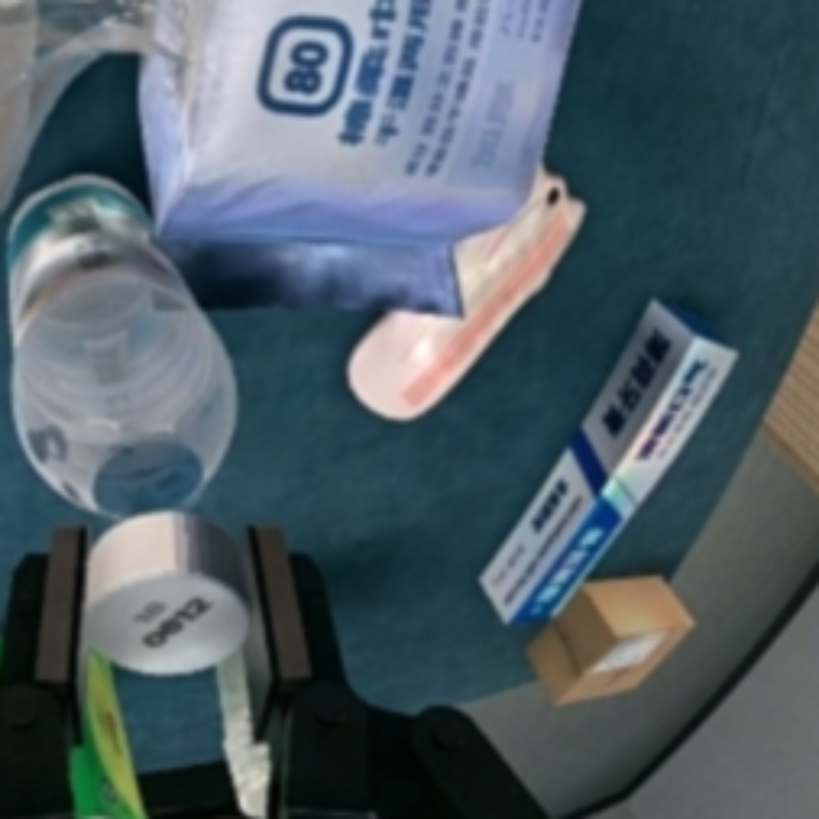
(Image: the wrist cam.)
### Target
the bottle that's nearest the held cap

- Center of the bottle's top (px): [160, 525]
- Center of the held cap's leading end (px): [166, 565]
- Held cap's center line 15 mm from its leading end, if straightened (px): [183, 625]
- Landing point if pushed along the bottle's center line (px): [153, 515]
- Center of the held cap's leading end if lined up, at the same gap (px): [174, 575]
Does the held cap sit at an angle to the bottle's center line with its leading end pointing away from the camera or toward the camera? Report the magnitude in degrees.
Away, 2.6°
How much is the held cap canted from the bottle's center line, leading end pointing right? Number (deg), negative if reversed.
9.8
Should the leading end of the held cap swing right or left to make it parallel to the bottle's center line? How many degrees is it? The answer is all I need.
Left, 9.8°
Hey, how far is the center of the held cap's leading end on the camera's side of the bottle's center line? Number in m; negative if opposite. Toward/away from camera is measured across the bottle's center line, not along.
0.004
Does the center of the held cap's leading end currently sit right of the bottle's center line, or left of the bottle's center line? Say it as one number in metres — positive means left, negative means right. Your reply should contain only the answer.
0.001
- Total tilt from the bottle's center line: 10.1°
